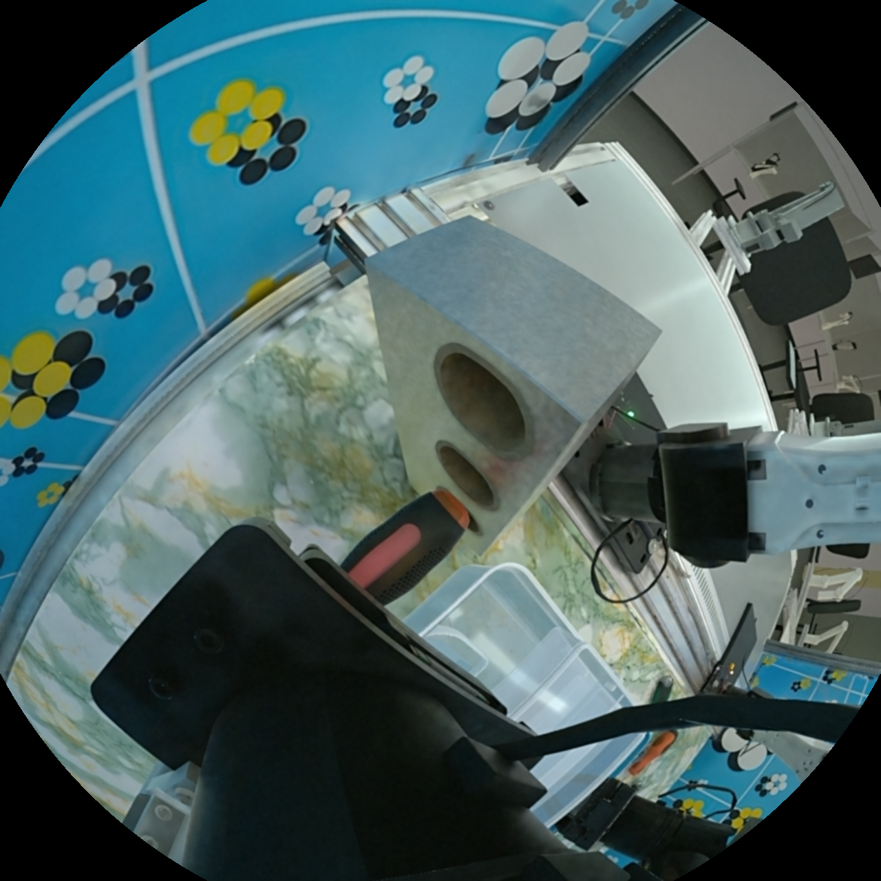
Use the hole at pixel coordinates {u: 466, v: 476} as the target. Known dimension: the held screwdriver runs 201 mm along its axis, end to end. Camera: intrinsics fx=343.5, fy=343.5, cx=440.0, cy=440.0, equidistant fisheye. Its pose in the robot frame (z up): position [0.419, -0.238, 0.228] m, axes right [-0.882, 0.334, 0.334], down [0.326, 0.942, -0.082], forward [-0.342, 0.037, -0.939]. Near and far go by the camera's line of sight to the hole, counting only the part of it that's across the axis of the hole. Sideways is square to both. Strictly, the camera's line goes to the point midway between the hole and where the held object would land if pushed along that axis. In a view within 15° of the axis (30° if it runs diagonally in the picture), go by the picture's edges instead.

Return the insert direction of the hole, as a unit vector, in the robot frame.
[-0.95, -0.31, 0.00]

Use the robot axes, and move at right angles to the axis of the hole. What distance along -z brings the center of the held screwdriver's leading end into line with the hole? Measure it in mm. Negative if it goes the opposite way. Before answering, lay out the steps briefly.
Move toward the bottom of the picture ≈ -5.4 mm, along [-0.30, 0.91, 0.30]
Move to the far side ≈ -18.3 mm, along [-0.09, 0.29, -0.95]
z: -5.4 × 0.3 + -18.3 × -0.95 = 15.8 mm
Answer: -15.8

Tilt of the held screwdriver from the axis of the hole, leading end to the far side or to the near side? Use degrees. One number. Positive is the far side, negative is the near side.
-12

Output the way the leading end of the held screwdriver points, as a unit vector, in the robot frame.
[-0.91, -0.37, 0.20]

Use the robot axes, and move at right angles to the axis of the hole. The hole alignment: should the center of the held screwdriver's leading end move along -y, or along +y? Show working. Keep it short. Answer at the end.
Move toward the bottom of the picture ≈ -5.4 mm, along [-0.30, 0.91, 0.30]
Move to the far side ≈ -18.3 mm, along [-0.09, 0.29, -0.95]
y: -5.4 × 0.91 + -18.3 × 0.29 = -10.2 mm
Answer: -y

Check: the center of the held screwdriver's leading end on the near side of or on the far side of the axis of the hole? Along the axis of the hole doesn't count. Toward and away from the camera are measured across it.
far side

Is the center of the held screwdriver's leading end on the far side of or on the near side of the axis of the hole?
far side

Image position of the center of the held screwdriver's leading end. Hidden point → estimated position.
(459, 500)

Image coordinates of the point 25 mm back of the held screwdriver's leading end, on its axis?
(415, 539)

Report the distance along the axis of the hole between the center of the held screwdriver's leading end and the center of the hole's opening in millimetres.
3.5 mm

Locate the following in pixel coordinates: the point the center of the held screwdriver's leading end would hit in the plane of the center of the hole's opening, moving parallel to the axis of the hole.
(465, 495)

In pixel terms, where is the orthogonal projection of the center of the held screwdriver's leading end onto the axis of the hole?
(459, 482)
